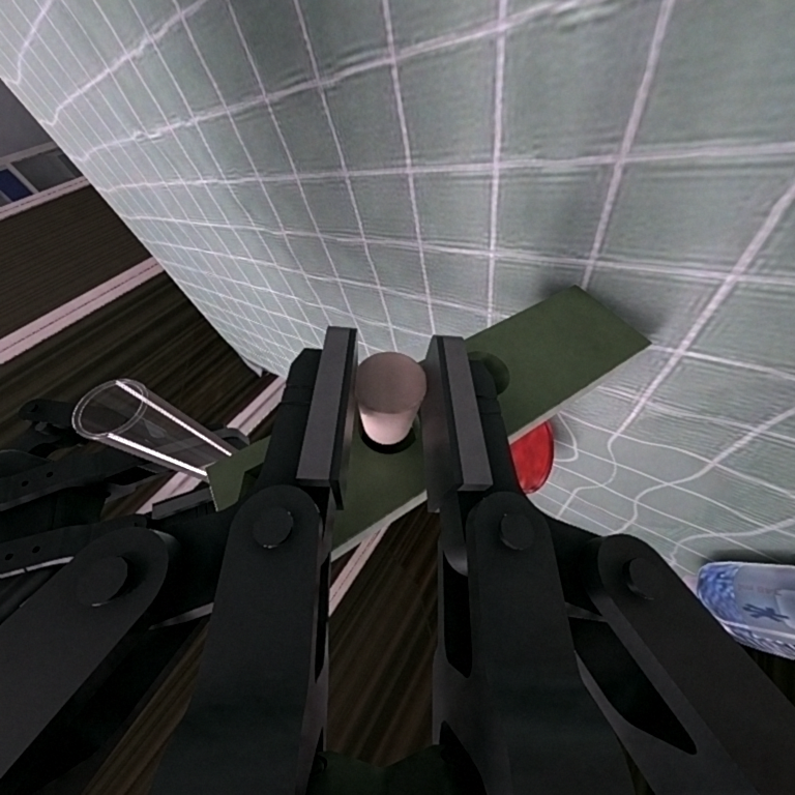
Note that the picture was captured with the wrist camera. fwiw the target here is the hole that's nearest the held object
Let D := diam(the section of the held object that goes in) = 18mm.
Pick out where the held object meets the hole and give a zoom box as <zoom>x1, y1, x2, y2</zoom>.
<zoom>310, 340, 450, 480</zoom>
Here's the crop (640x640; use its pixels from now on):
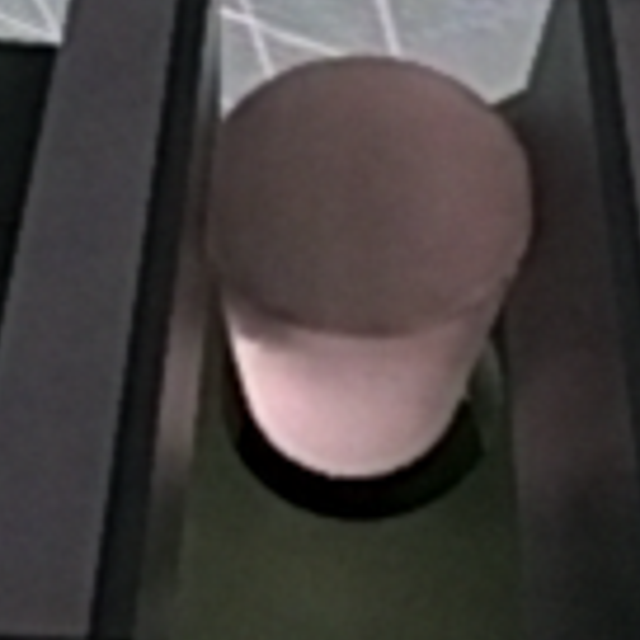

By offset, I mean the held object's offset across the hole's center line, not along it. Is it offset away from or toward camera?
Toward

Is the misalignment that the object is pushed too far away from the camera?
No

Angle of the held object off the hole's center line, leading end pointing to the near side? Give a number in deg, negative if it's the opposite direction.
+0.2

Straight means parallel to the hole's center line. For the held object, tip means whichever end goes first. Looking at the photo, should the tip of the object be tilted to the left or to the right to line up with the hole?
To the right.
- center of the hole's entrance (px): [360, 385]
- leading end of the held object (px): [353, 378]
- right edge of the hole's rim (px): [501, 384]
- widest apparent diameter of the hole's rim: 282 px
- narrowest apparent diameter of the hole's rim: 258 px
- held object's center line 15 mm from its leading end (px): [360, 282]
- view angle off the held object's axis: 24.5 degrees
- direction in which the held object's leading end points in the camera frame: [-0.06, 0.49, 0.87]
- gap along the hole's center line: 5.3 mm
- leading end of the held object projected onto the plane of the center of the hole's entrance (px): [353, 405]
